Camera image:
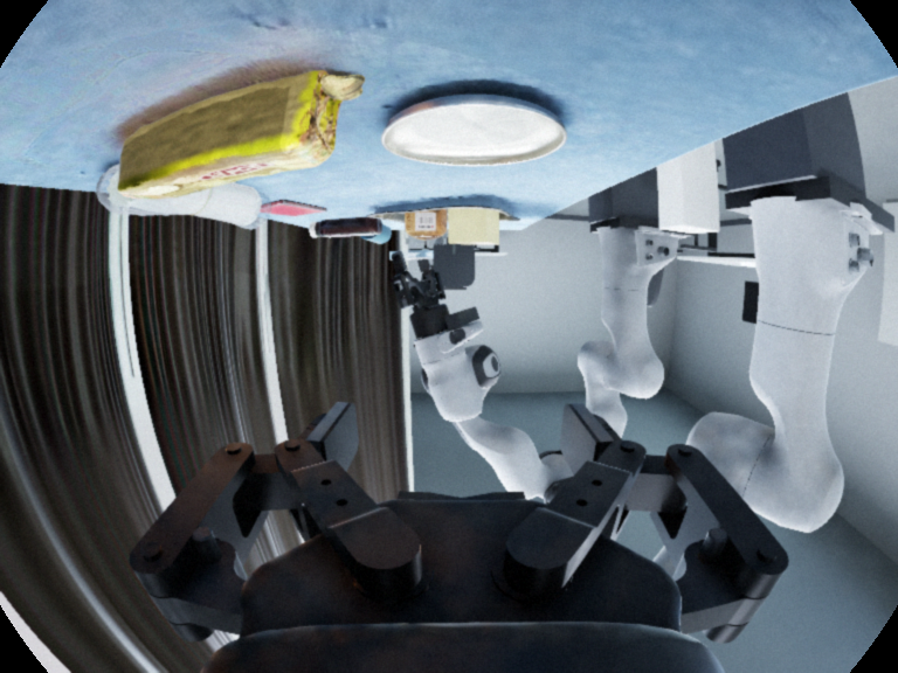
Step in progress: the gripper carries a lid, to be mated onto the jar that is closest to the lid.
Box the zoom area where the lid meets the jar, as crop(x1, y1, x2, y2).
crop(320, 190, 450, 320)
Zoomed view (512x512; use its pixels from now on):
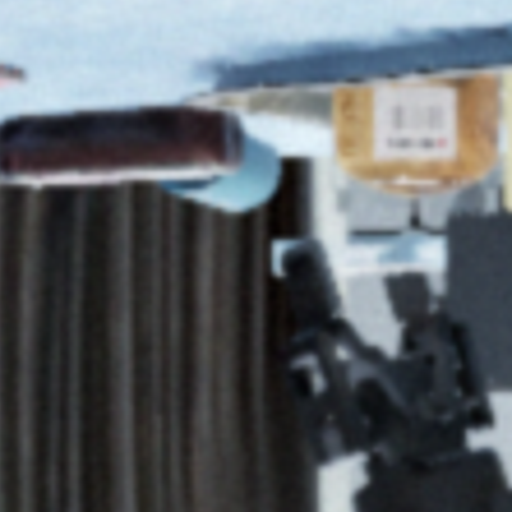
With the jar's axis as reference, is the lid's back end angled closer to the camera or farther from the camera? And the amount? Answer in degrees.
Closer, 1°
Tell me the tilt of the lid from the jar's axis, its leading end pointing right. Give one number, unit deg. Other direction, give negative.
-1
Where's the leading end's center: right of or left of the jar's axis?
Left
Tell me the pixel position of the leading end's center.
(359, 241)
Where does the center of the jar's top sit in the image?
(416, 212)
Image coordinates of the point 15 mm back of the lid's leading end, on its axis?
(359, 271)
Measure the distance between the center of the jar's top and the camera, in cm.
69.9 cm
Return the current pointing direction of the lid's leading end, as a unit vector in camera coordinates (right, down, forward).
[-0.02, -0.98, -0.18]
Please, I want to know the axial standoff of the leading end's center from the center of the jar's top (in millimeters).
13.7 mm
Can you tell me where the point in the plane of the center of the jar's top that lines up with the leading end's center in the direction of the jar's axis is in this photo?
(358, 213)
